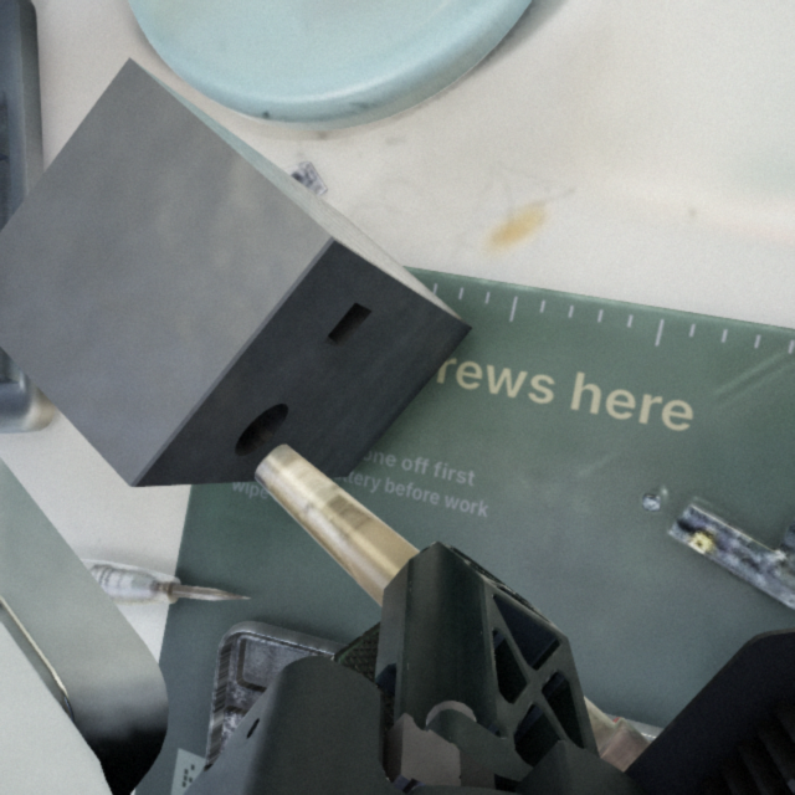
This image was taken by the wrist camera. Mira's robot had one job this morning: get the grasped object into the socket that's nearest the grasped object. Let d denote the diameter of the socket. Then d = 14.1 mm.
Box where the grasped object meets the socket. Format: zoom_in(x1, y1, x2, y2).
zoom_in(120, 300, 450, 630)
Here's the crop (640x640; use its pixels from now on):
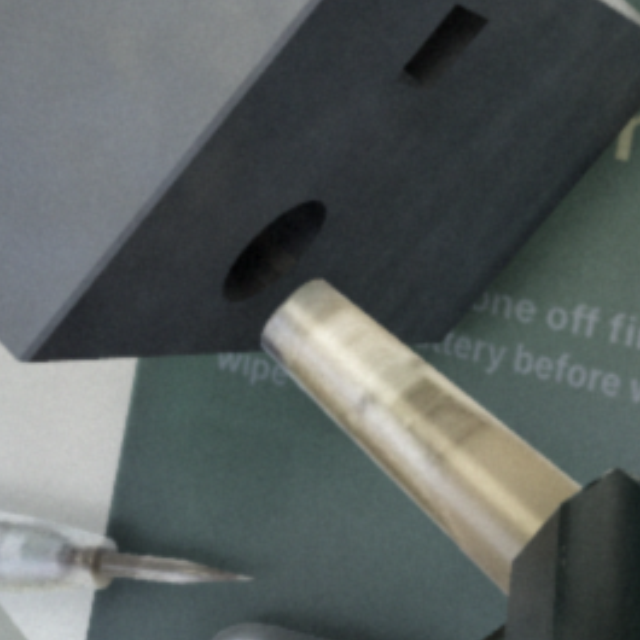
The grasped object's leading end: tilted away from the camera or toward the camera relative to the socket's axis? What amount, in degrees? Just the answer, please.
toward, 2°
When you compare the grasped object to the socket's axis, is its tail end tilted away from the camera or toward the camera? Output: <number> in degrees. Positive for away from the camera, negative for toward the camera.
2
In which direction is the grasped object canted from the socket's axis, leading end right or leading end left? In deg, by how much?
left, 3°
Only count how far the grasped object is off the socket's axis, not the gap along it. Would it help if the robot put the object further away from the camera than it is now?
Yes
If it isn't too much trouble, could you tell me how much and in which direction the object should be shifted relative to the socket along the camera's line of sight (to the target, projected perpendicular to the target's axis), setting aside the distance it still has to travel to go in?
4.9 mm away from the camera
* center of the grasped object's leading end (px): (290, 311)
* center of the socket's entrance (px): (275, 251)
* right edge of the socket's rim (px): (324, 203)
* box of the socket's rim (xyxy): [222, 200, 325, 302]
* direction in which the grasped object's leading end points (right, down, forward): [-0.74, -0.63, 0.23]
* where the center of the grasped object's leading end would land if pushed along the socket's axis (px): (240, 261)
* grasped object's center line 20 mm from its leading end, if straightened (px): (429, 451)
